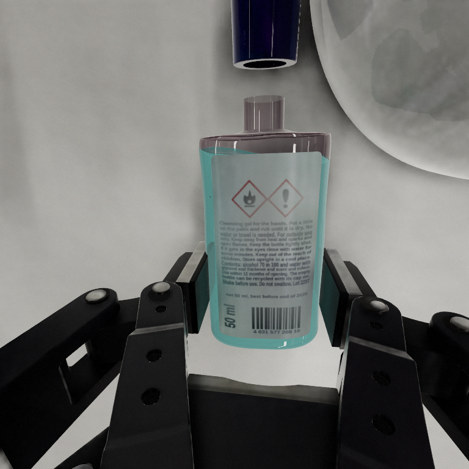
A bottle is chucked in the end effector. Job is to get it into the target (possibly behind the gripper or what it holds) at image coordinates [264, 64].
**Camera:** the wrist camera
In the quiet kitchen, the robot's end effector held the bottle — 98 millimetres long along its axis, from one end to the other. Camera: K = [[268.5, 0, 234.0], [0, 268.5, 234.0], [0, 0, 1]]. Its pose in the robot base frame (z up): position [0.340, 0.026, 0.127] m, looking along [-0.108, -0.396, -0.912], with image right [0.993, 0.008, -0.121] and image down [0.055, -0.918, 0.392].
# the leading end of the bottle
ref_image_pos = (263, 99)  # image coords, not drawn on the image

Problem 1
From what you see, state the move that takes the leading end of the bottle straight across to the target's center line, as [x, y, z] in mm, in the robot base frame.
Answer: [0.3, 0.0, -1.8]

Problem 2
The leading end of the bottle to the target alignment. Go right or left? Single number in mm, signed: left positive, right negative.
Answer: -0.3

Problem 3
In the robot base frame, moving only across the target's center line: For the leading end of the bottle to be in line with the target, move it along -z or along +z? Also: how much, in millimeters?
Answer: -z, 1.8 mm

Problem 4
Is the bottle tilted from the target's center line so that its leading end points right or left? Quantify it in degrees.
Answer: 0°

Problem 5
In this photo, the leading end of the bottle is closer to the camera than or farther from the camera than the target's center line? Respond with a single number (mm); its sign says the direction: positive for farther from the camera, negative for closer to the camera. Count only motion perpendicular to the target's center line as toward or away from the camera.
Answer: -1.8

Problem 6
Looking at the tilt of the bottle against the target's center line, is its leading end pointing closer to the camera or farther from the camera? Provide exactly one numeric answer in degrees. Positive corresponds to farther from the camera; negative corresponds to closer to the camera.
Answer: 5

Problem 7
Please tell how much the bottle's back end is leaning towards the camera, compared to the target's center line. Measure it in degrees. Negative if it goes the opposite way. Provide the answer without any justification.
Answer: 5

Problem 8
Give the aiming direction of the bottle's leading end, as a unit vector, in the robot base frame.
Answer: [-0.05, 0.99, -0.10]
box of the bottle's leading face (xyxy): [243, 95, 284, 102]
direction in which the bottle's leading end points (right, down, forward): [-0.03, -0.95, -0.30]
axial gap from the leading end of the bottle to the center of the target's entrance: 11.2 mm
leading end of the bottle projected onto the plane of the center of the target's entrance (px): (263, 63)
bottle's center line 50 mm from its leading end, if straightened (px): (263, 227)
